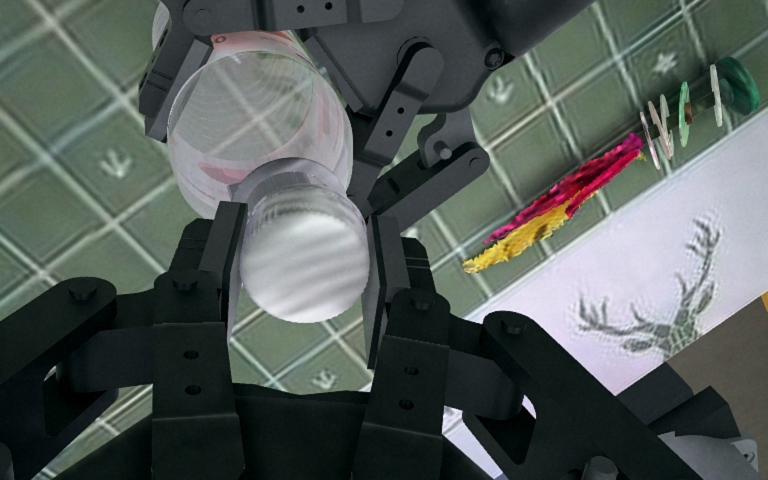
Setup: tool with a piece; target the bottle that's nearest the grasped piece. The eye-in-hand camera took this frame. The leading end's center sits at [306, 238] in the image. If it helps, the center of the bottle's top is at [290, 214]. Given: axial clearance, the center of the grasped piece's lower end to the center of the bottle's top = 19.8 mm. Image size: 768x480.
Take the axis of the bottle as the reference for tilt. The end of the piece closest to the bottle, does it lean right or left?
It leans right.
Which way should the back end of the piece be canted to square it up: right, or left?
It should be canted right.
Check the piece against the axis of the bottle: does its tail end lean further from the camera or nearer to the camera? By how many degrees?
4° nearer
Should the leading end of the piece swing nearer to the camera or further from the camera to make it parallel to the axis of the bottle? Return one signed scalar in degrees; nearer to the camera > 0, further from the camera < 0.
4
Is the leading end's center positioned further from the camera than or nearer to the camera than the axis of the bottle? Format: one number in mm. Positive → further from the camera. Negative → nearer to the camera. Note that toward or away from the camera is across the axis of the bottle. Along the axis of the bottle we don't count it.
-2.6
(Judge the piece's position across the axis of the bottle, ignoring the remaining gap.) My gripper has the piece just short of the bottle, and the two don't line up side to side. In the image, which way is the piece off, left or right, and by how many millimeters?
Right, 1.5 mm
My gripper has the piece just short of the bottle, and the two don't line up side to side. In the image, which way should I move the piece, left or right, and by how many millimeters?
Left, 1.5 mm
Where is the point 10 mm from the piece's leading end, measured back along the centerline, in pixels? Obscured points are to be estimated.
[305, 258]
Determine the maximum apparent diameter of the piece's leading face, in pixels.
124
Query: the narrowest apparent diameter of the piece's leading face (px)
107
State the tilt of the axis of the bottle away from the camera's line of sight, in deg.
29
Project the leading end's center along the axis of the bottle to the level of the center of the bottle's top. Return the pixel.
[292, 204]
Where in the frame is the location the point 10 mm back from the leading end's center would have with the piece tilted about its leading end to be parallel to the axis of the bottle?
[314, 258]
